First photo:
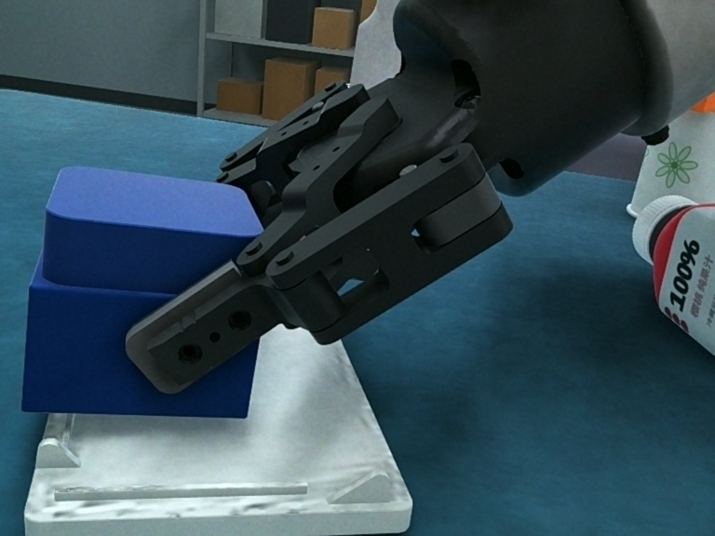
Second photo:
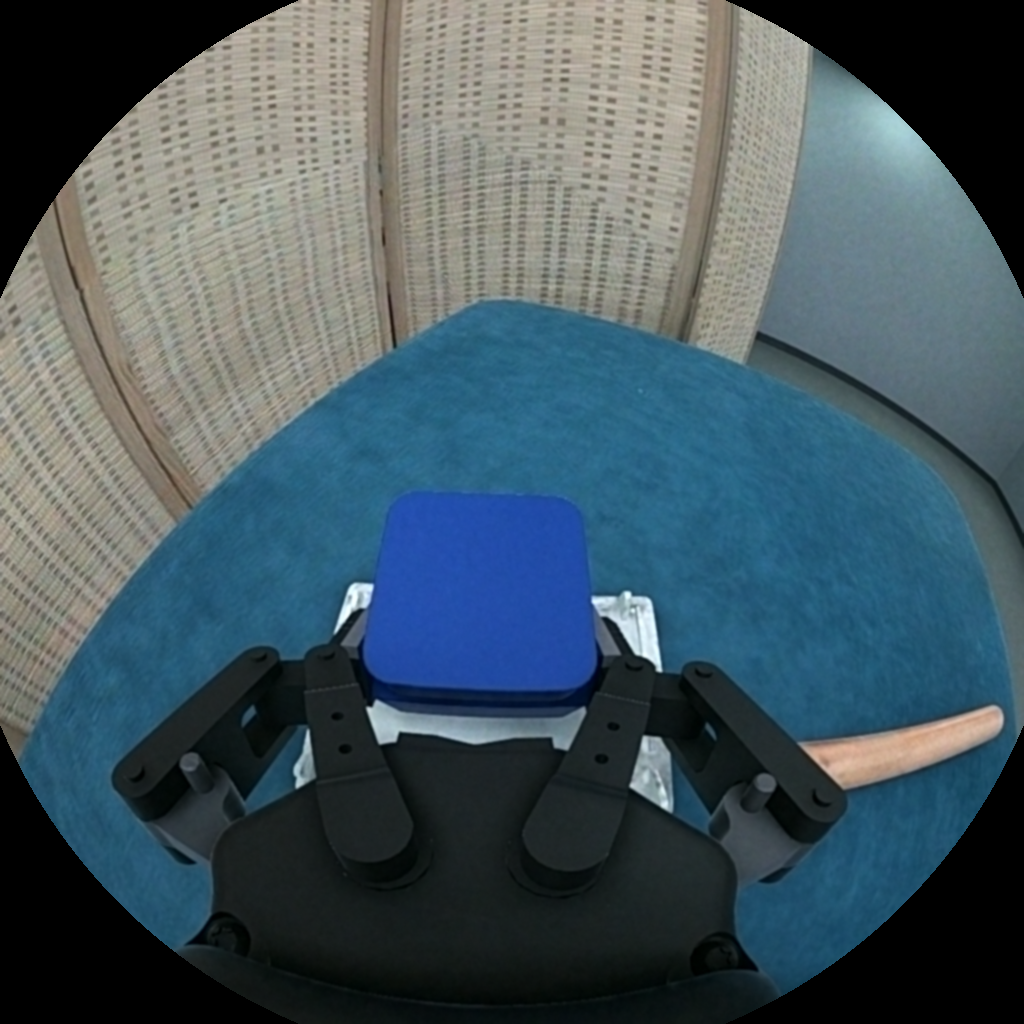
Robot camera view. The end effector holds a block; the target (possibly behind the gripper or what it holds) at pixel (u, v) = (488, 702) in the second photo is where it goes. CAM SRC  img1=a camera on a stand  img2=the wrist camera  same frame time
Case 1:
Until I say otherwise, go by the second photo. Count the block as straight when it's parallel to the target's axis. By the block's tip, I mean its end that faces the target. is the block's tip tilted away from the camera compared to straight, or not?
yes
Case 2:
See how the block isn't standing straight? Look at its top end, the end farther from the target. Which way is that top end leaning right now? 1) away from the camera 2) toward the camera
2
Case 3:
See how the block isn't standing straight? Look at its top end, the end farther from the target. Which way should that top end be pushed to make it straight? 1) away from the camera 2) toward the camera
1
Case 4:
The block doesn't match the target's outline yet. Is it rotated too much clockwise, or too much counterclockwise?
It's rotated too much counterclockwise.
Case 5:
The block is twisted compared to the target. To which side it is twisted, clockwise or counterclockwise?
Counterclockwise
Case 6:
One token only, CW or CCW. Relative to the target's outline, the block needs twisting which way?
CW
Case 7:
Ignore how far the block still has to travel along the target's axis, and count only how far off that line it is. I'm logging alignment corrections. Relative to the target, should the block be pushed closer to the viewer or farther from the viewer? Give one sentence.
It should be pushed closer to the viewer.
